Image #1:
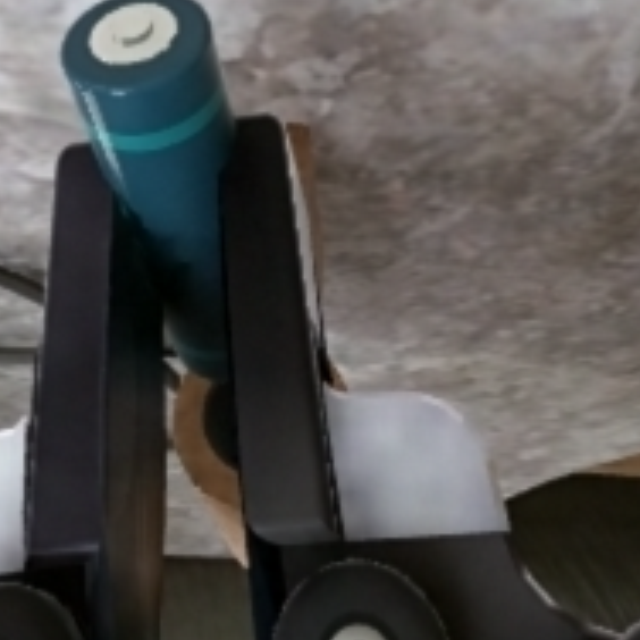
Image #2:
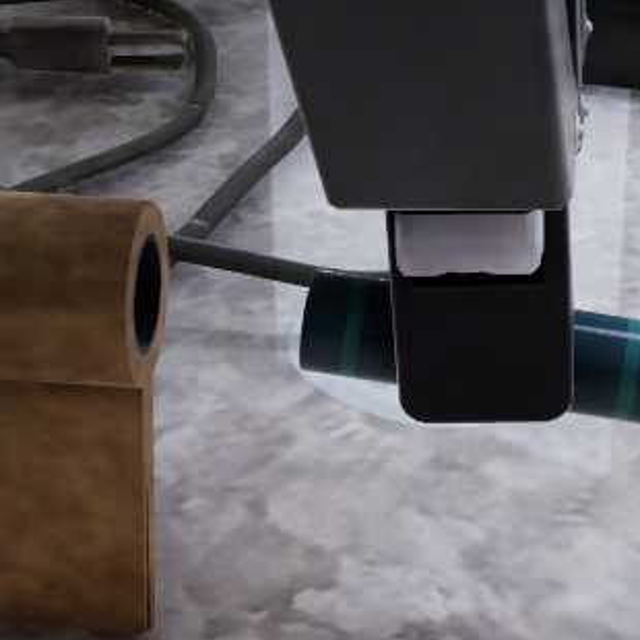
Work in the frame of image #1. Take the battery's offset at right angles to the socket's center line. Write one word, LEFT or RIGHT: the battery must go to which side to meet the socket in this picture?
RIGHT
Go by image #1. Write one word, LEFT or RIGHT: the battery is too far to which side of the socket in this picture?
LEFT
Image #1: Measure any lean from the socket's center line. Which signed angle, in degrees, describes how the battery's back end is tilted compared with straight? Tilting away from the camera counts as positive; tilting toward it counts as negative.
+7°
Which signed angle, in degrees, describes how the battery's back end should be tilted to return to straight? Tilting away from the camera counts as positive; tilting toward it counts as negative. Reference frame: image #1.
-7°
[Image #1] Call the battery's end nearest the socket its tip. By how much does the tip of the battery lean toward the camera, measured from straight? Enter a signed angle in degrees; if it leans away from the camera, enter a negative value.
7°
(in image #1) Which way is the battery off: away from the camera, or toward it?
away
